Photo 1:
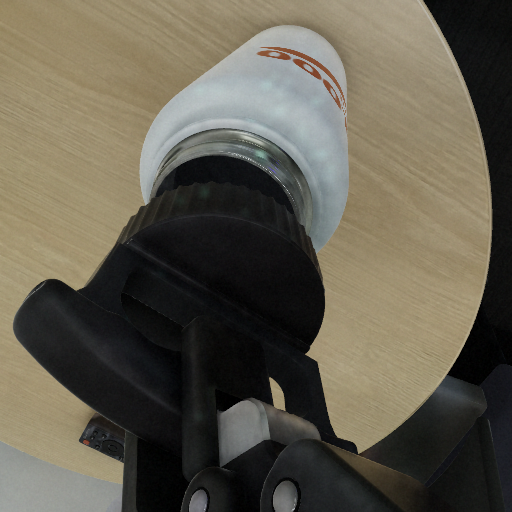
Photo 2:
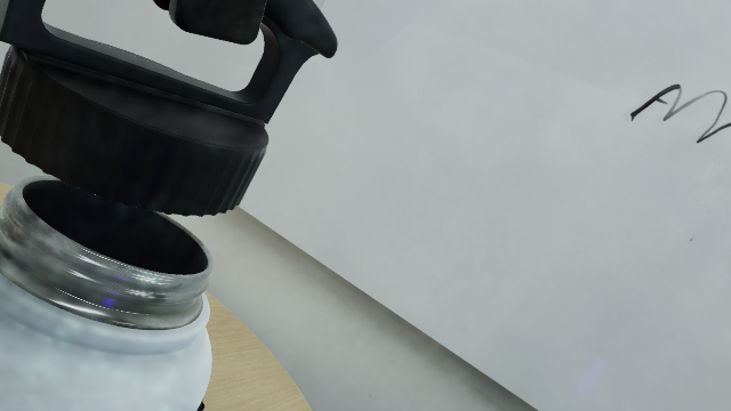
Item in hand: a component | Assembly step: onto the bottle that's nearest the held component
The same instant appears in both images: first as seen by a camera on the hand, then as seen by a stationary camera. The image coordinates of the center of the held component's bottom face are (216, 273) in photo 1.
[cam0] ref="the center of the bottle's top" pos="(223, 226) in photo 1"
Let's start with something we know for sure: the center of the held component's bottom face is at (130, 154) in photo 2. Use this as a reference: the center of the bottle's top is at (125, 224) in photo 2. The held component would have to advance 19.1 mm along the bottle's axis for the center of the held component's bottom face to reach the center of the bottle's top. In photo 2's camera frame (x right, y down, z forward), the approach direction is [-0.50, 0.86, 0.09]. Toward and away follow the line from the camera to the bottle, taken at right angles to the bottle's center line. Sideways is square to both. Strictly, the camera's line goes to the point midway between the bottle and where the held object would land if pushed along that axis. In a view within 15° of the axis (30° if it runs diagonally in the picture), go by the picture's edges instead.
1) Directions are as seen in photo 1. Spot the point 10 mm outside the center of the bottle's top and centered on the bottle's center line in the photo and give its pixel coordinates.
(216, 240)
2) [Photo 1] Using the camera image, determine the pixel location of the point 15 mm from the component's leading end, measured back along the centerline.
(214, 301)
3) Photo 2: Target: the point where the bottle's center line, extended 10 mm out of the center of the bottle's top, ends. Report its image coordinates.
(140, 194)
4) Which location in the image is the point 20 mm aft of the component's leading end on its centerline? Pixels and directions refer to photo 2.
(154, 91)
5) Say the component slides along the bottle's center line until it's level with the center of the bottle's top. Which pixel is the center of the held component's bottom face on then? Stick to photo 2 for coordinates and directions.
(100, 211)
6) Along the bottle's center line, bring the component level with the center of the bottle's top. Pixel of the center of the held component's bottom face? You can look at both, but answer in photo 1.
(228, 244)
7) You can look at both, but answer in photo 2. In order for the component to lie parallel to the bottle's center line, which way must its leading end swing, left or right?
left
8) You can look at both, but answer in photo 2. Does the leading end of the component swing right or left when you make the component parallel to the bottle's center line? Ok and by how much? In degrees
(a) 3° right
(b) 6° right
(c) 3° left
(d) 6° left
d
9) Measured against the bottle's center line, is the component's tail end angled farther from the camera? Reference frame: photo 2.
no
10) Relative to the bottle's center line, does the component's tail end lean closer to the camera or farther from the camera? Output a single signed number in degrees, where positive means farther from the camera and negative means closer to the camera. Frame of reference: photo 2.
-9
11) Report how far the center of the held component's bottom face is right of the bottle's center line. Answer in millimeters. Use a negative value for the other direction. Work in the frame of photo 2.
-8
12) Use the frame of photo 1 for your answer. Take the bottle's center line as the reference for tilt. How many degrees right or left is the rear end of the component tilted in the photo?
11° right.
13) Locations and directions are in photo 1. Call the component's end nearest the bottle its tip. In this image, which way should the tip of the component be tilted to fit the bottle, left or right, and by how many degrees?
Right, 11 degrees
